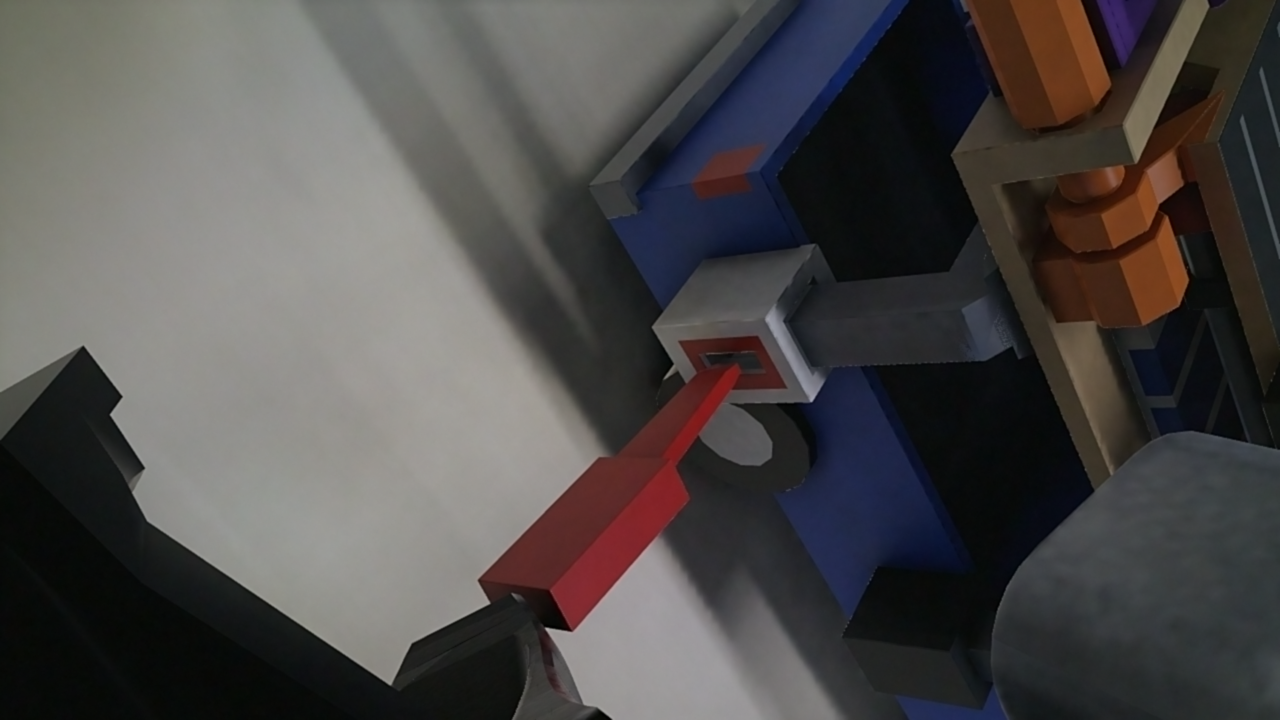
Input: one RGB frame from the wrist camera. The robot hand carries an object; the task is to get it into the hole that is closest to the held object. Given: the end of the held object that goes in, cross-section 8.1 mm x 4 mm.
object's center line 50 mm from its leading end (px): x=582, y=520

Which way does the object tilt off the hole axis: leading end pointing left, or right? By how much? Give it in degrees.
right, 6°

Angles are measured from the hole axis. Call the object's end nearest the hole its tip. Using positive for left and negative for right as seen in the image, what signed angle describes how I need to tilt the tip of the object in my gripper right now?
6°

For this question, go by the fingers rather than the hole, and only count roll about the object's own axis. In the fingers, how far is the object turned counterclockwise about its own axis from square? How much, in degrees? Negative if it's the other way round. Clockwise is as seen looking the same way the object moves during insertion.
-3

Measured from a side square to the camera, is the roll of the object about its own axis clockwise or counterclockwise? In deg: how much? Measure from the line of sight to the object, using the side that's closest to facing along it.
clockwise, 33°
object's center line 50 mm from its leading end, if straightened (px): x=598, y=548

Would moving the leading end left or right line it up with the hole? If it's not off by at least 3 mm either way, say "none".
none
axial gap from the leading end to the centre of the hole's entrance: 1.3 mm
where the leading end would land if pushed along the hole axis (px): x=731, y=362

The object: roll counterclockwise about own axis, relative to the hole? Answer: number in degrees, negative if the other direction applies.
0

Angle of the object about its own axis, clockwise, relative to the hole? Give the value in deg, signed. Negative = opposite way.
0
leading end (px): x=728, y=366
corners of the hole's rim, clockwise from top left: x=701, y=356, x=753, y=353, x=763, y=372, x=712, y=374
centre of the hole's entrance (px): x=732, y=364

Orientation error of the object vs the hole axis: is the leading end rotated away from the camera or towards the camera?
away
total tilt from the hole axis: 8°
